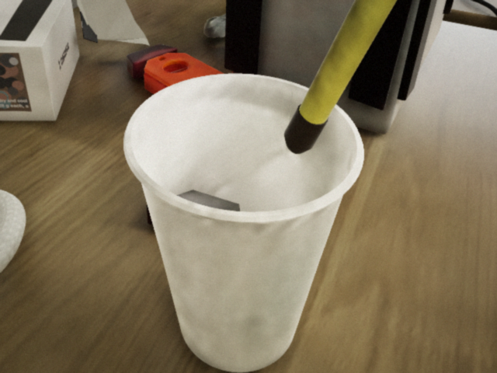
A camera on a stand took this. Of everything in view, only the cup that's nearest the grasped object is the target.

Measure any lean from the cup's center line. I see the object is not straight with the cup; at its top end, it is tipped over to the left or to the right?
It is tipped to the right.

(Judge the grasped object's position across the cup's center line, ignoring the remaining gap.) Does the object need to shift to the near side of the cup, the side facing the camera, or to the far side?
far

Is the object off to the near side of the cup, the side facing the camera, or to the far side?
near

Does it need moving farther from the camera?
Yes.

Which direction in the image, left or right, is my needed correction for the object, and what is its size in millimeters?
Left, 18.9 mm

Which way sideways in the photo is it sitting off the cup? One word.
right

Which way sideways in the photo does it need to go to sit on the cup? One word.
left
